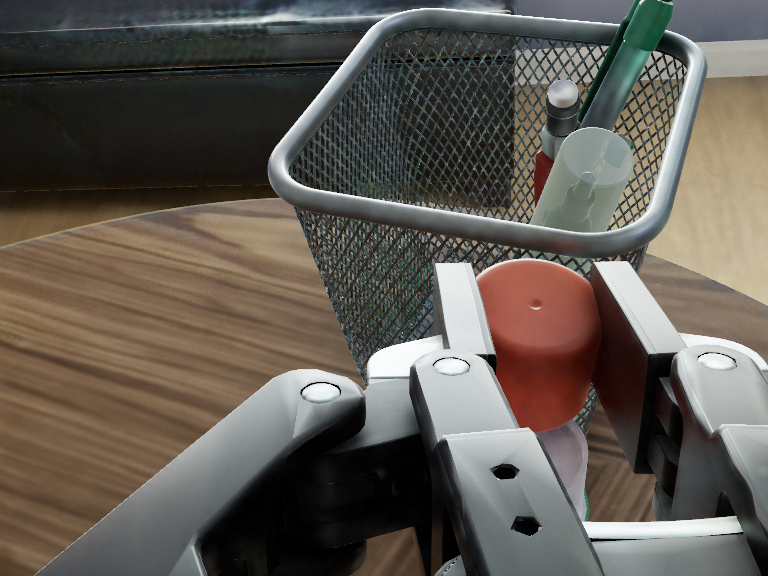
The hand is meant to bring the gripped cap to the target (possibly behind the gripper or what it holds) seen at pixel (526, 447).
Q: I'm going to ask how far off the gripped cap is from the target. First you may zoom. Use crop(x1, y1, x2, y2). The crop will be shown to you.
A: crop(380, 240, 680, 540)
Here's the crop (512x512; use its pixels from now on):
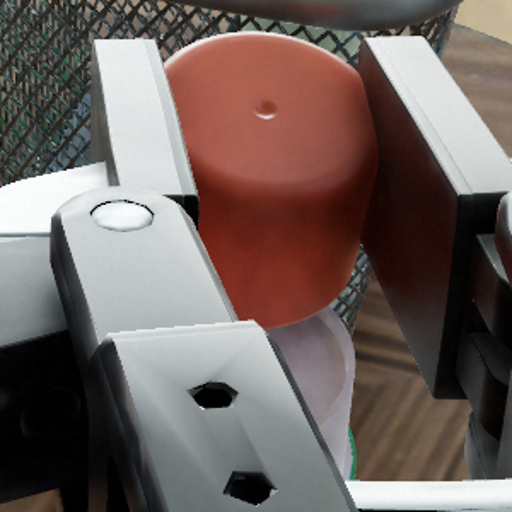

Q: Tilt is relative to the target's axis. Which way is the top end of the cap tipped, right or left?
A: It's tipped right.

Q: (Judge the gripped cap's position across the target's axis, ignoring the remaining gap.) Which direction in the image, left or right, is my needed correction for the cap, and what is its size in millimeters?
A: Right, 1.4 mm

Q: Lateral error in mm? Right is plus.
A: -1.4 mm

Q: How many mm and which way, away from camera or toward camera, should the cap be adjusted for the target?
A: 12.7 mm toward the camera.

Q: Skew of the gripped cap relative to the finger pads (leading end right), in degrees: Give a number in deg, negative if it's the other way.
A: -0.7

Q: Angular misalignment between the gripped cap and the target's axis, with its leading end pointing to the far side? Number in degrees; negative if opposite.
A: 0.8

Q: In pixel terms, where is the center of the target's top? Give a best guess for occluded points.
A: (249, 354)

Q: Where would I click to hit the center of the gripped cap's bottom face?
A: (241, 237)

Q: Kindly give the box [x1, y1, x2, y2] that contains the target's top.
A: [145, 273, 355, 443]

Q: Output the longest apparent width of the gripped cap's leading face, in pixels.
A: 230 px

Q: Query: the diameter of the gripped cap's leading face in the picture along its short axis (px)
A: 174 px

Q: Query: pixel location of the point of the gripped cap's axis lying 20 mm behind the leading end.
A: (263, 118)

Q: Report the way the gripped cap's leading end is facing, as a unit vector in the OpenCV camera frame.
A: [-0.01, 0.70, 0.71]

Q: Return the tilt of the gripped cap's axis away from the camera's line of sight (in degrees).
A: 39.8°

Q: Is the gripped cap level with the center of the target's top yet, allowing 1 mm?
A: No

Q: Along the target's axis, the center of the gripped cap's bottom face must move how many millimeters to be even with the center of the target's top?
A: 5.2 mm

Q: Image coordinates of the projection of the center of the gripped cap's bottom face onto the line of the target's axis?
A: (250, 326)

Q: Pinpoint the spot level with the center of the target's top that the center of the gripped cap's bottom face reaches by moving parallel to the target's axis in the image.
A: (240, 265)

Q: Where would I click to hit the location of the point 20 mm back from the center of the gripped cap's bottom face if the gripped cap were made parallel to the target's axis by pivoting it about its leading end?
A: (245, 115)

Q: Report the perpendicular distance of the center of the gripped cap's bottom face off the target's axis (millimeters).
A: 12.8 mm
